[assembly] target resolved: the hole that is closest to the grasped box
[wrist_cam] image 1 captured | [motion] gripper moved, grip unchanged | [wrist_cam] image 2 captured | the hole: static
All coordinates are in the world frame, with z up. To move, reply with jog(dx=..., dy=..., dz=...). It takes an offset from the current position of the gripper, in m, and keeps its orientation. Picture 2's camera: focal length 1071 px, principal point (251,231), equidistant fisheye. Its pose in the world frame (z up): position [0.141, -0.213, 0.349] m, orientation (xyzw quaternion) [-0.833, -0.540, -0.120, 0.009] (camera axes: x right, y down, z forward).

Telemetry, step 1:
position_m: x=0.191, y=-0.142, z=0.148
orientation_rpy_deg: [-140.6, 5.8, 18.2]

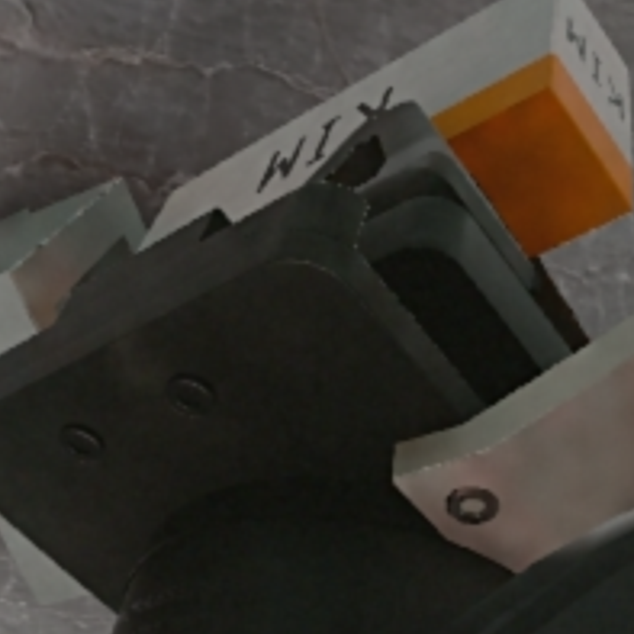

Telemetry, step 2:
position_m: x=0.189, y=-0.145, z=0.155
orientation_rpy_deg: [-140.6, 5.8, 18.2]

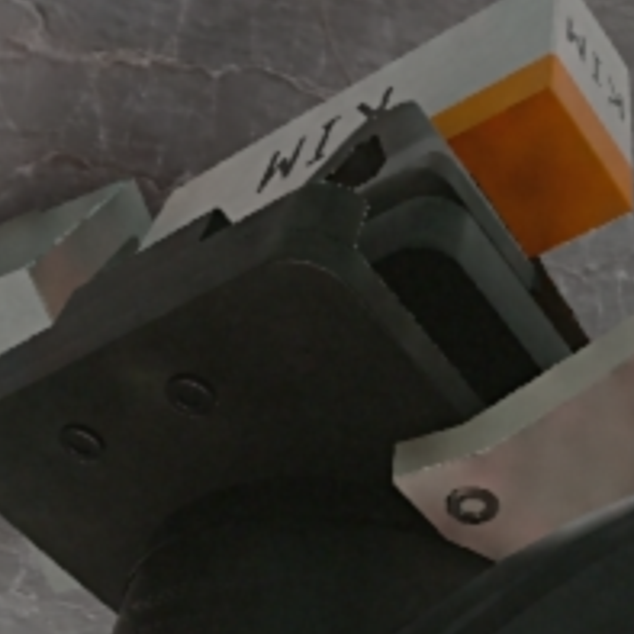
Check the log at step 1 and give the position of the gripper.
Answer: x=0.191, y=-0.142, z=0.148
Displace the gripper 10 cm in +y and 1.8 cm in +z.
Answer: jog(dx=0.000, dy=0.100, dz=0.018)
